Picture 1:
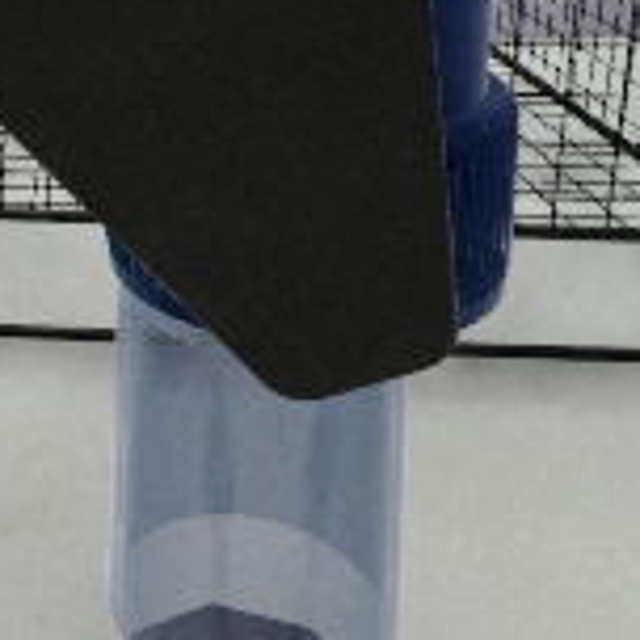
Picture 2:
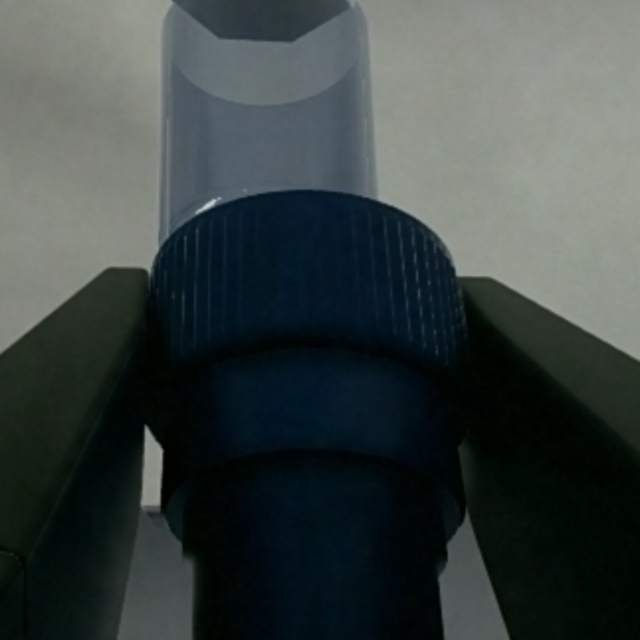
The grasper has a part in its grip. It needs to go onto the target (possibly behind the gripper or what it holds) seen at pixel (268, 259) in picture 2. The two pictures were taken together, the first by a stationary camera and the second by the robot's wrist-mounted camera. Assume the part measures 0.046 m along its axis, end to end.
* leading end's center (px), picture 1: (296, 257)
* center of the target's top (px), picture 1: (259, 283)
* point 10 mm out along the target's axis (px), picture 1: (264, 155)
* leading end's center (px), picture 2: (301, 283)
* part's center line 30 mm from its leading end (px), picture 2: (316, 629)
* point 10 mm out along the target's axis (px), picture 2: (270, 357)
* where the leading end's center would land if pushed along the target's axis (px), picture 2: (301, 275)
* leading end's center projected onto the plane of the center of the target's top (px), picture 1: (295, 268)
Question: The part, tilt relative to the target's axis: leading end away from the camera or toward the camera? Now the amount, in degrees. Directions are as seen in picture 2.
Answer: away, 1°
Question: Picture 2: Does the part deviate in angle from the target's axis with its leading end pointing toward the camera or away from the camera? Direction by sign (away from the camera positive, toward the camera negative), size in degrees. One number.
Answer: 1
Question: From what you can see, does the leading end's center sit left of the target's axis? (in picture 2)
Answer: no
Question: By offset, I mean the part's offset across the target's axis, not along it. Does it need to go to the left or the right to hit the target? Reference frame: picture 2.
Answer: left
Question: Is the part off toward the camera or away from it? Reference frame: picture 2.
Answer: away
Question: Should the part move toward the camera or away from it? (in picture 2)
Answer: toward
